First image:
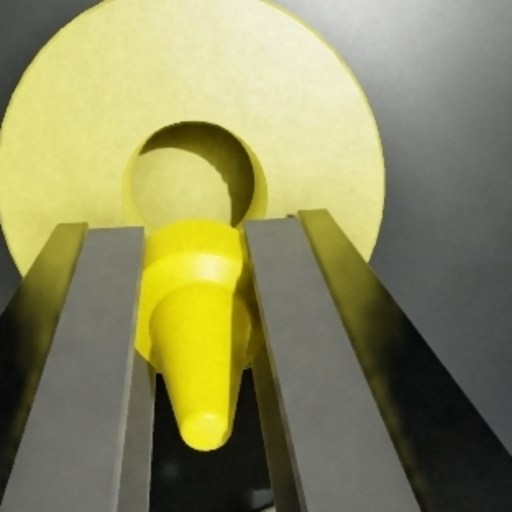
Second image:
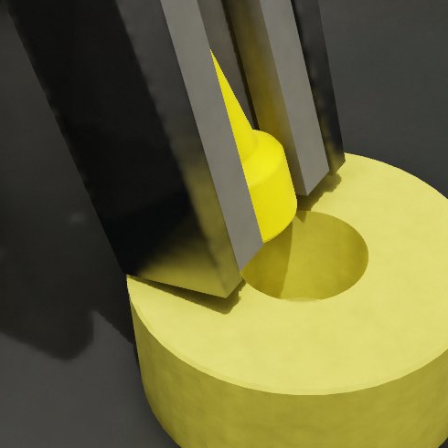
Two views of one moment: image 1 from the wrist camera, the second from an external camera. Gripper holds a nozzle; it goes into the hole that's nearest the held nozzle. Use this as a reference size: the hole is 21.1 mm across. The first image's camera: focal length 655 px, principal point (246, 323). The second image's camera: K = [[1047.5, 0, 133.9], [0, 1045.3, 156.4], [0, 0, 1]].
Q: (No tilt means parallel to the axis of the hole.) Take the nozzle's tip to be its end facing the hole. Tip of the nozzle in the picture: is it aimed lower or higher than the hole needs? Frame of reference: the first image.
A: higher
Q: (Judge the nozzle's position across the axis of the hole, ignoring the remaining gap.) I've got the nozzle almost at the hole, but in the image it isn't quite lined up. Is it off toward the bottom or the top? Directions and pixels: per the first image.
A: bottom
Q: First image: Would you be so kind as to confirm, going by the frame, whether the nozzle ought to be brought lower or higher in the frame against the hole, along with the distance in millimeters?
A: Higher, 11.8 mm
